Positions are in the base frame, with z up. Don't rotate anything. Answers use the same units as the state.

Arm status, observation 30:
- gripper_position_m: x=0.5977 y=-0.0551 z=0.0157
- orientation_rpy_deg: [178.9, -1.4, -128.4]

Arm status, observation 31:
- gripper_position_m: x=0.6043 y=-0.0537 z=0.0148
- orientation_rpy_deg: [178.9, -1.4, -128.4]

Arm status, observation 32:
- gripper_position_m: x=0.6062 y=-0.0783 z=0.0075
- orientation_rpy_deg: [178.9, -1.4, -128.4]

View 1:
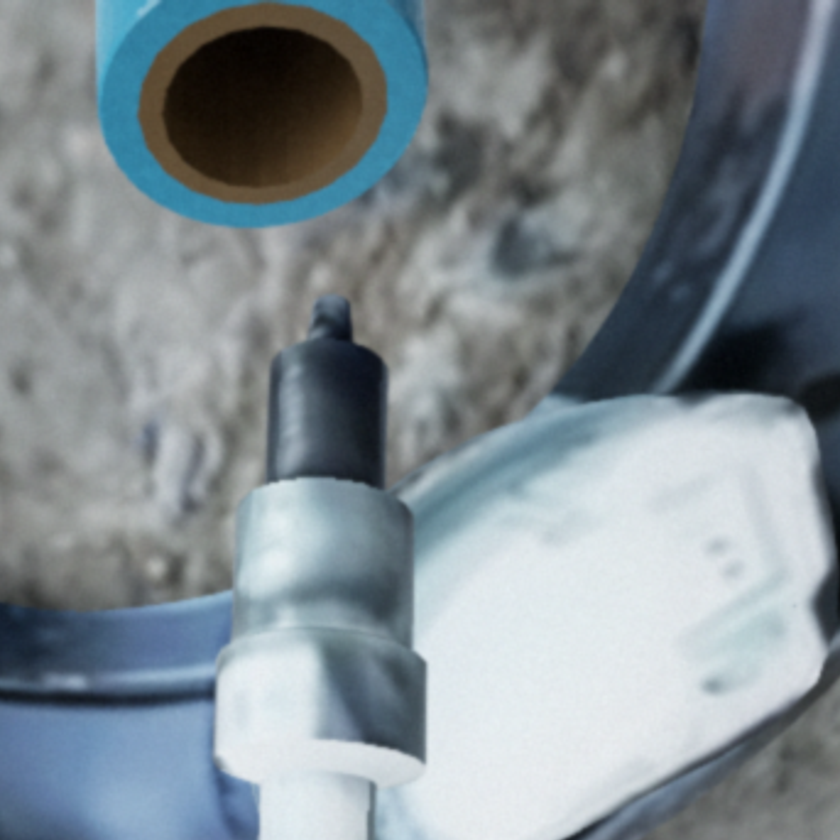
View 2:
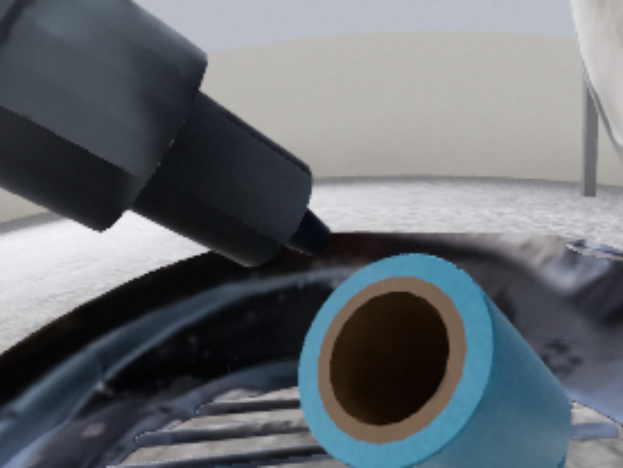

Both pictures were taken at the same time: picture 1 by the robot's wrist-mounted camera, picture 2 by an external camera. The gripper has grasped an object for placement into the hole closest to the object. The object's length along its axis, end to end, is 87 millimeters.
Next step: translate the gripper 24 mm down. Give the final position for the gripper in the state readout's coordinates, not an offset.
x=0.6062 y=-0.0783 z=-0.0165
